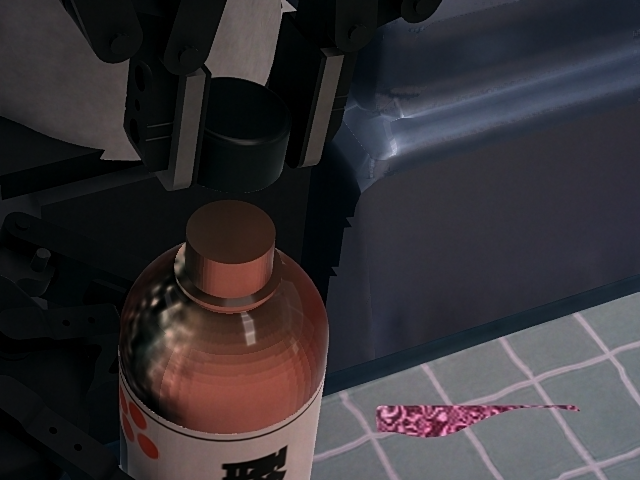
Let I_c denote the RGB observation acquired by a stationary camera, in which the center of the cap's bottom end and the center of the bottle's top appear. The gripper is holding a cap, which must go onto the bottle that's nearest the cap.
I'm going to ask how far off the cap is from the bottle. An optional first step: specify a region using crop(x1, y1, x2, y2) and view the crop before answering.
crop(80, 60, 330, 310)
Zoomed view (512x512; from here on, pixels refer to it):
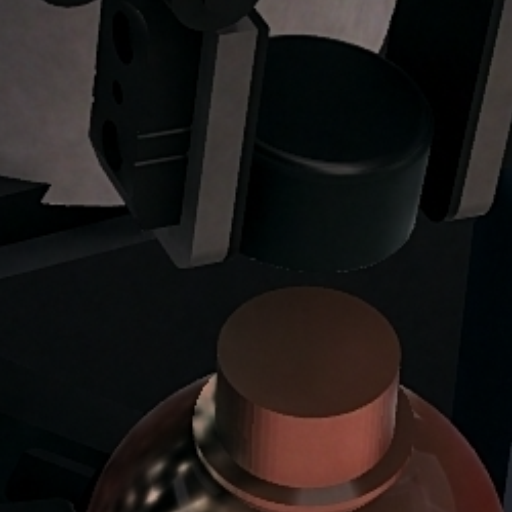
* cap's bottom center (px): [300, 198]
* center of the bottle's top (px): [309, 350]
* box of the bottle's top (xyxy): [217, 286, 401, 417]
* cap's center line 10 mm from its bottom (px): [312, 138]
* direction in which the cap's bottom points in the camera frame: [-0.20, 0.74, 0.64]
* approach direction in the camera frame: [-0.09, 0.69, 0.72]
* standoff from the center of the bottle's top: 25.0 mm
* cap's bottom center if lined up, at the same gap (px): [317, 216]
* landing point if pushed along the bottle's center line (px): [292, 332]
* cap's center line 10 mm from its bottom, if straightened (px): [303, 141]

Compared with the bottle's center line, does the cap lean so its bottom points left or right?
left

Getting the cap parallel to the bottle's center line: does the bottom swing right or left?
right

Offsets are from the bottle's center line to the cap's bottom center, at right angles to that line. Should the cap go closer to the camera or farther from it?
Closer

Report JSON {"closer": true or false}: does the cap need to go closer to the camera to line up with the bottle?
{"closer": true}

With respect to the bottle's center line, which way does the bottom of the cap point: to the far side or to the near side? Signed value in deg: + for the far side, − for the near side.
-5

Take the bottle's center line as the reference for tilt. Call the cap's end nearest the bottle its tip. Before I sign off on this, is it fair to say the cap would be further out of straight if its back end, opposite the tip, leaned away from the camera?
Yes
